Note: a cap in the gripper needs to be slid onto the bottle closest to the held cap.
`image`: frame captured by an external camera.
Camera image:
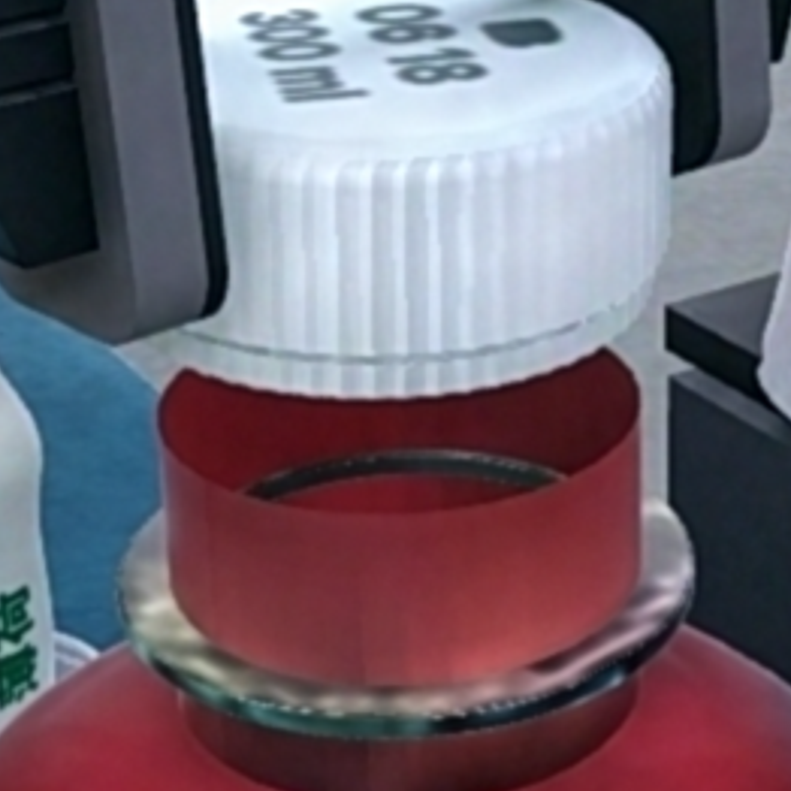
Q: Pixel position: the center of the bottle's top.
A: (405, 556)
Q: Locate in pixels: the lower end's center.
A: (381, 276)
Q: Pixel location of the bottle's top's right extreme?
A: (694, 543)
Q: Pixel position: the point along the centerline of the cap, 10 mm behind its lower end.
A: (379, 147)
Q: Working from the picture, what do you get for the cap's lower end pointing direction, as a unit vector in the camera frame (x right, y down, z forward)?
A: [0.00, 0.93, 0.38]
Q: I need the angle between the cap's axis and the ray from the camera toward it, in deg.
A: 66°
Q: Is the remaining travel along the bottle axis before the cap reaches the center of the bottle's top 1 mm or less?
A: No
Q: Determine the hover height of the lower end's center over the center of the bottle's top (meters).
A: 0.0218 m
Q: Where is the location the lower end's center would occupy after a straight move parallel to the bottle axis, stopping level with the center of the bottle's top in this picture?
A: (392, 545)
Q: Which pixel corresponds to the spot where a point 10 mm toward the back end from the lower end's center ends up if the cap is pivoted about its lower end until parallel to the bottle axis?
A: (375, 145)
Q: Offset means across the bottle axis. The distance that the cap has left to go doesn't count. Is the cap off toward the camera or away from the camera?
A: away from the camera
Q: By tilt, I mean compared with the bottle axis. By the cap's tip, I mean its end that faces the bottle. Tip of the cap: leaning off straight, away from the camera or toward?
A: Away
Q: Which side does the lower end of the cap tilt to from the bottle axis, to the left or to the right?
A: Left
